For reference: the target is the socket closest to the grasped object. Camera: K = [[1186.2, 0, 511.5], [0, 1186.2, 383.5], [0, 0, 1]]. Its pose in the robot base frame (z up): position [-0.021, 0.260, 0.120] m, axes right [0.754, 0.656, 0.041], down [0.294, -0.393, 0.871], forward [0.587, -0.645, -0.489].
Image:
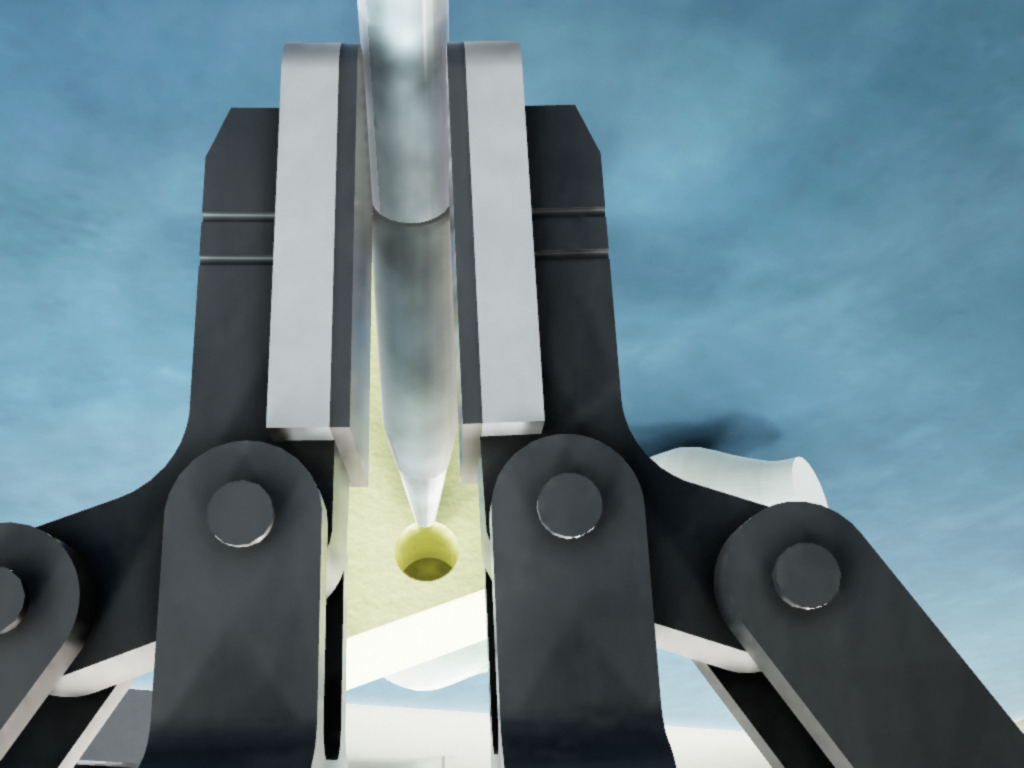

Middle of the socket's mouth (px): (426, 550)
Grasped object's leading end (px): (425, 519)
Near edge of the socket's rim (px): (428, 581)
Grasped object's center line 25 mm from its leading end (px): (420, 395)
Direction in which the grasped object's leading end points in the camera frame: [-0.03, 0.70, 0.72]
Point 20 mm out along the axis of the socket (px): (423, 490)
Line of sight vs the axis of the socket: 21°
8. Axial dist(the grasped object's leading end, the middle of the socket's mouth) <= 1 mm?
Yes
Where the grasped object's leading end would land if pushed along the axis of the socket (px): (425, 521)
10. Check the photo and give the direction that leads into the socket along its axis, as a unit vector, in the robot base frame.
[0.63, -0.78, 0.00]
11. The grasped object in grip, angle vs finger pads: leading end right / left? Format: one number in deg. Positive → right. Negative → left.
0
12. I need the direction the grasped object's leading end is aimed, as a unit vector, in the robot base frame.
[0.61, -0.75, 0.26]
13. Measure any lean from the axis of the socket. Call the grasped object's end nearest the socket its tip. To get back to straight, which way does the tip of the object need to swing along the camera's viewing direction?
Away from the camera
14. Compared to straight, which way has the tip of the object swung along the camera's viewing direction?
Toward the camera
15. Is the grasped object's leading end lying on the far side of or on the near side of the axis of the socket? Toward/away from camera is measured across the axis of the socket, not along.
Far side
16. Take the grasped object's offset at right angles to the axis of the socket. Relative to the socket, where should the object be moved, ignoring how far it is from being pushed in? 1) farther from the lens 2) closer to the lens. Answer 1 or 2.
2
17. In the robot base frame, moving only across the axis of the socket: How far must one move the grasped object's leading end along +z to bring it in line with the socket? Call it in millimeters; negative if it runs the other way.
4.3
